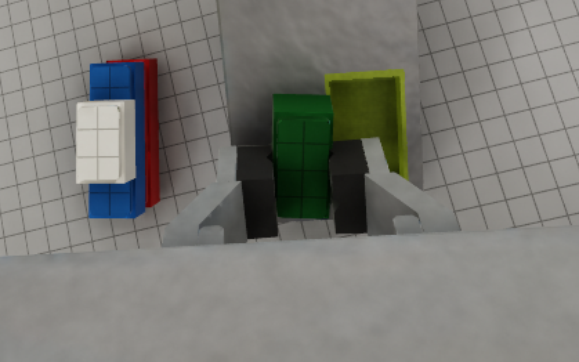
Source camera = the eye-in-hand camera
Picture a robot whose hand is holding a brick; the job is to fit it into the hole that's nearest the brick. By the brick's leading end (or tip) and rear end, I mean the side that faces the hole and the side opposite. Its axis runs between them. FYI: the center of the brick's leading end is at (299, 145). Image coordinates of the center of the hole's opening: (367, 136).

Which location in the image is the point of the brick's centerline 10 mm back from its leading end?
(302, 167)

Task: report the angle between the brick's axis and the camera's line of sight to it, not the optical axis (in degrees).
32.5°

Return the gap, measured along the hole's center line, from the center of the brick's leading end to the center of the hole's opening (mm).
1 mm

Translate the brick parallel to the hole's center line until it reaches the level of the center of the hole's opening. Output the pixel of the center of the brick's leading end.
(299, 142)

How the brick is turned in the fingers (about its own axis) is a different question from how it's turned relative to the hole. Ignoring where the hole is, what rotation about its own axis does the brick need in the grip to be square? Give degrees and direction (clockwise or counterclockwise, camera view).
5.7° counterclockwise

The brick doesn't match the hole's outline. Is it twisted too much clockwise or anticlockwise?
clockwise

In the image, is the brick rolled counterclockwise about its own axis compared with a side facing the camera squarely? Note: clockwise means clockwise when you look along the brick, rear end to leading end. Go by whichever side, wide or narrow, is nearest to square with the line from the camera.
no
